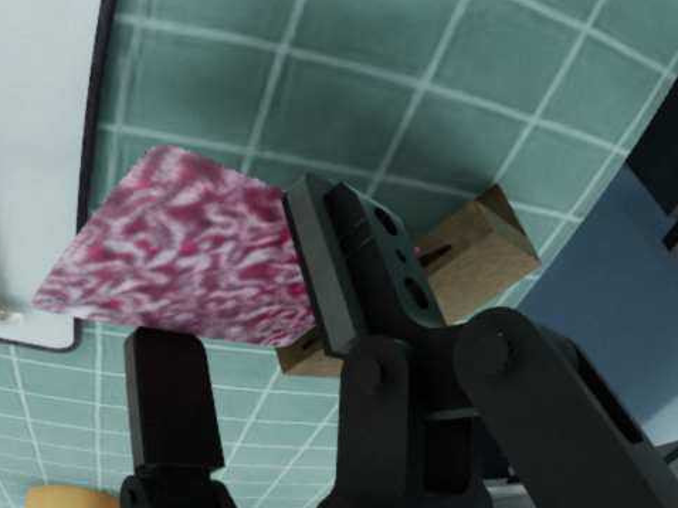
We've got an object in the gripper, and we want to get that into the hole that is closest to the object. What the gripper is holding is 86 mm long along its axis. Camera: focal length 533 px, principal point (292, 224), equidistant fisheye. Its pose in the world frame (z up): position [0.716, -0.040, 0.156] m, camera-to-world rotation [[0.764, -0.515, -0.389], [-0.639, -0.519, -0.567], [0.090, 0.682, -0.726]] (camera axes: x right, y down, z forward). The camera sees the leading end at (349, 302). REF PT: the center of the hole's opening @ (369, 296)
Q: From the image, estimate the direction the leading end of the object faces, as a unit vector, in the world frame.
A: [0.12, -0.95, -0.28]
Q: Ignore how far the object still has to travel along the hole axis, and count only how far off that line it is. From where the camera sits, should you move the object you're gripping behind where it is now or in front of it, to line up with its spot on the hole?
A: In front
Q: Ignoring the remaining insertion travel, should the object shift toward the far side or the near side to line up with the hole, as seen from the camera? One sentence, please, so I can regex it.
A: It should shift toward the near side.
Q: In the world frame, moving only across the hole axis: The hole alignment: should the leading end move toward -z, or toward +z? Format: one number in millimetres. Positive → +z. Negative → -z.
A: -0.9
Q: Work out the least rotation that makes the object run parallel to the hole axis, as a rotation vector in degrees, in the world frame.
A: [-1, 0, 0]
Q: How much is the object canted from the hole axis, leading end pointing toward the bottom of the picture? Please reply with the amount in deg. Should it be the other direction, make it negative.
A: 0
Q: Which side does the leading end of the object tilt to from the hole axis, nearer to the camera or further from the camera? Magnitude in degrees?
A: 1° further
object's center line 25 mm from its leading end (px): (292, 289)
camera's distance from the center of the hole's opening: 16.2 cm
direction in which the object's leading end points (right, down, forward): [0.67, 0.24, 0.70]
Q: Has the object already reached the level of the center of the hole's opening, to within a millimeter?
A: no
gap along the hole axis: 6.2 mm
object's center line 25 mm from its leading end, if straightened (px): (292, 288)
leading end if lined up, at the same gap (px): (357, 293)
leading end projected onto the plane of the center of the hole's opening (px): (361, 305)
